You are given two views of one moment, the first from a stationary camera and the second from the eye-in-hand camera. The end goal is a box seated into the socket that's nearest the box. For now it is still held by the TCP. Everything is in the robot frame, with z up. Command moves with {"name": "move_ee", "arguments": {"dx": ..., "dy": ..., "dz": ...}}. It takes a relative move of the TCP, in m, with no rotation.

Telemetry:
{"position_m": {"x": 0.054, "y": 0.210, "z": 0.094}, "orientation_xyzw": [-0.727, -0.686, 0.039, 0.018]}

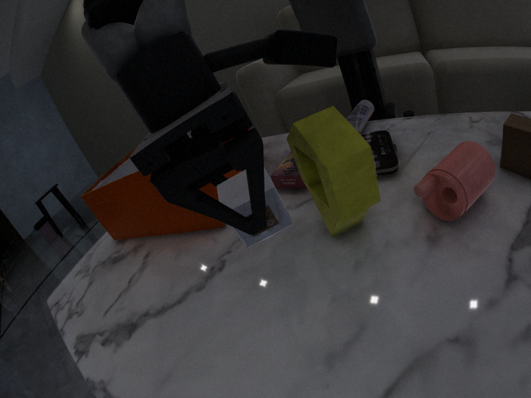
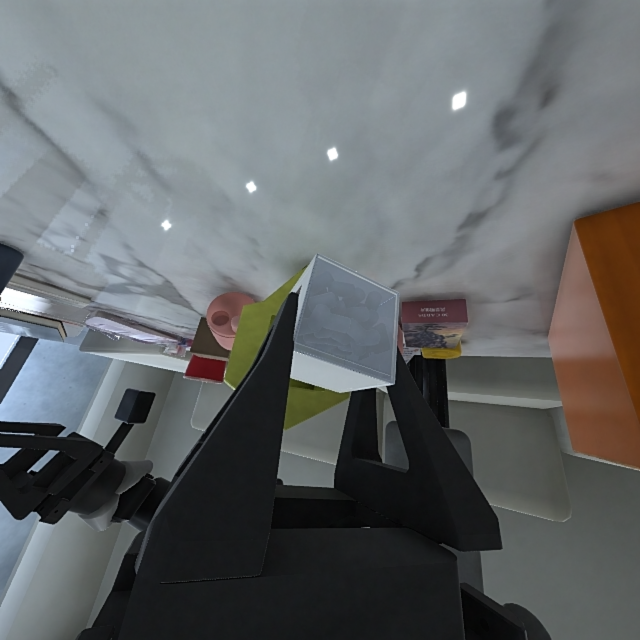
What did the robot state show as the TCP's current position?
{"x": 0.054, "y": 0.210, "z": 0.094}

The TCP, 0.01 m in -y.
{"name": "move_ee", "arguments": {"dx": 0.000, "dy": -0.010, "dz": 0.000}}
